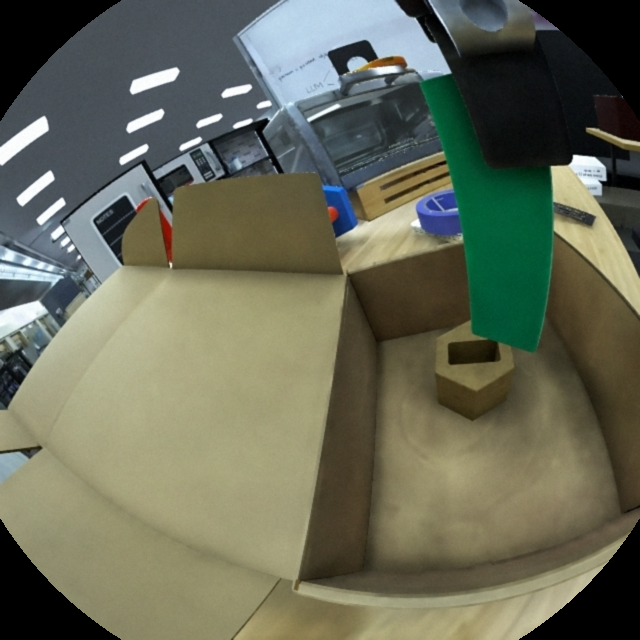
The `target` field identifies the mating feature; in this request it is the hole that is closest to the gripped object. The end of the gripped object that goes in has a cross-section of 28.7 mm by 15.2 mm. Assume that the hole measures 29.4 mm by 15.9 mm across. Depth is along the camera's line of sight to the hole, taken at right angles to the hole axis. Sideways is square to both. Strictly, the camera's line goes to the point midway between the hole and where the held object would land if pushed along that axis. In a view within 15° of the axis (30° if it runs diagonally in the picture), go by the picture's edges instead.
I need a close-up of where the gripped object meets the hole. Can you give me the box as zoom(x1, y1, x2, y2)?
zoom(250, 150, 640, 540)
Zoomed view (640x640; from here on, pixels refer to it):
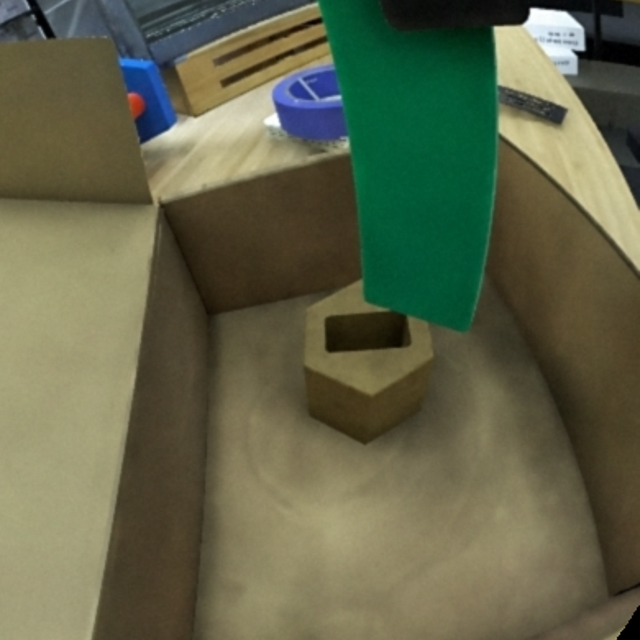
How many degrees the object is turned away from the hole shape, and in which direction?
28.2° clockwise
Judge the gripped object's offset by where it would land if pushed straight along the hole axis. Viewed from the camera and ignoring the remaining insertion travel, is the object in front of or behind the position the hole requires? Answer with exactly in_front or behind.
in_front
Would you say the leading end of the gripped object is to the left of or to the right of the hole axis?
right
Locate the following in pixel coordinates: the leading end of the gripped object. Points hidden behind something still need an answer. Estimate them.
[422, 296]
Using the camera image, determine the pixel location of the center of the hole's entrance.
[367, 330]
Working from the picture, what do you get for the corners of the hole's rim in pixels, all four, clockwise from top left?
[324, 316], [405, 309], [412, 346], [324, 353]
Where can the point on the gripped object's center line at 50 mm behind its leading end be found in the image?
[422, 96]
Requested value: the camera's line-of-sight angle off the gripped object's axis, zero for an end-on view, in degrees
44.7°
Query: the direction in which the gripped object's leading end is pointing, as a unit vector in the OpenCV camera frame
[0.40, 0.73, 0.56]
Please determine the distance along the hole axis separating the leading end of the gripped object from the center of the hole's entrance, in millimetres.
33.5 mm
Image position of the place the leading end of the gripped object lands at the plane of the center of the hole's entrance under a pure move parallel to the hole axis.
[410, 374]
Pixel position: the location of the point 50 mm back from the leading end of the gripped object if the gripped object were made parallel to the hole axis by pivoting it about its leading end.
[424, 96]
